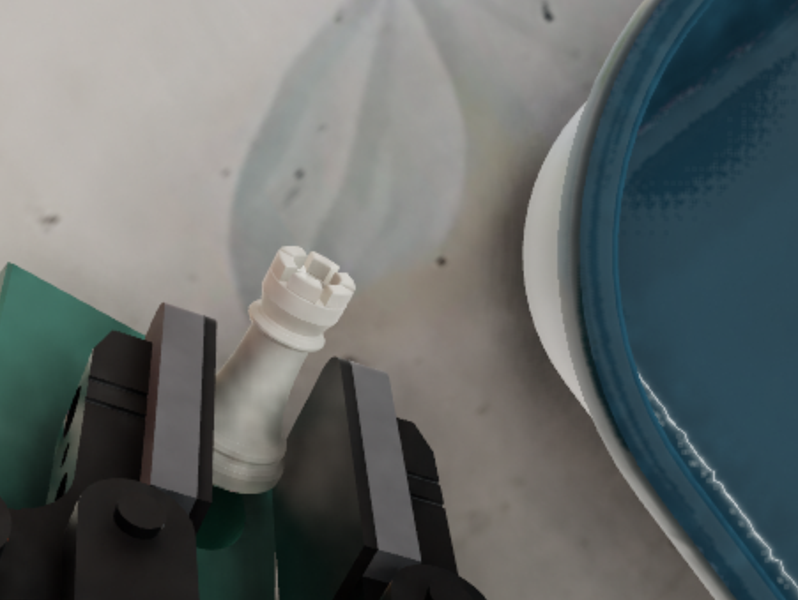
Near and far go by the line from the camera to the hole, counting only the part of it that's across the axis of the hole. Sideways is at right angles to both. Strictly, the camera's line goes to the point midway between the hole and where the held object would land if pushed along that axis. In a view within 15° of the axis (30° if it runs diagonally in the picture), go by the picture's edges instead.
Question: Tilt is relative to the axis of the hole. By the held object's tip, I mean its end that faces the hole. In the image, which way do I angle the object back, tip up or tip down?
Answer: Tip up
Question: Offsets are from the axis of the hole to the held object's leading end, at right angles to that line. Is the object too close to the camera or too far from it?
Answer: Too far
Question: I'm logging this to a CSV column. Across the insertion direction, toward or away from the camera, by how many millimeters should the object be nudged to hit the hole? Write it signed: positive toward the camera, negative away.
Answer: 2.6
